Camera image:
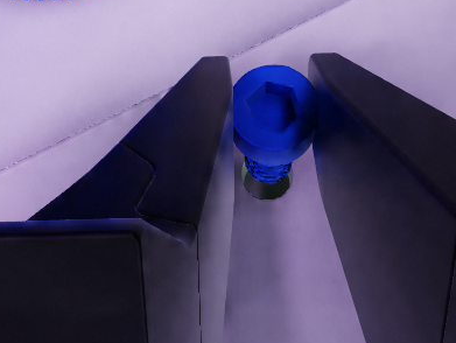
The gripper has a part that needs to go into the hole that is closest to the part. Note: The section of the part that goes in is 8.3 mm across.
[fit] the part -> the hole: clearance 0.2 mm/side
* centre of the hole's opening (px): [267, 174]
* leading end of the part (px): [268, 160]
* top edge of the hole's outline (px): [266, 148]
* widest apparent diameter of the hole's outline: 51 px
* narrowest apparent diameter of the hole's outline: 49 px
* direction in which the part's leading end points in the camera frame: [0.07, 0.43, 0.90]

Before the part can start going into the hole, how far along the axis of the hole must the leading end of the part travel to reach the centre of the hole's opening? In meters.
Hard to tell when looking along the axis: probably 0.0000 to 0.0140 m. A look from the side would help.
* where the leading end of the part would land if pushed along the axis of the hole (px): [268, 163]

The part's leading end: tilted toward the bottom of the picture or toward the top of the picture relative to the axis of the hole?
down

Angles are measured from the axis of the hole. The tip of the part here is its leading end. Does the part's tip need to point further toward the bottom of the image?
No

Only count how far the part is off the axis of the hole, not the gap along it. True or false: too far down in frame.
False

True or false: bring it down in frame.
True

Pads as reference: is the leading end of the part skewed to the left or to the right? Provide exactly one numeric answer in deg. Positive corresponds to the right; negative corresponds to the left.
3
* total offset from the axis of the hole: 0.0019 m
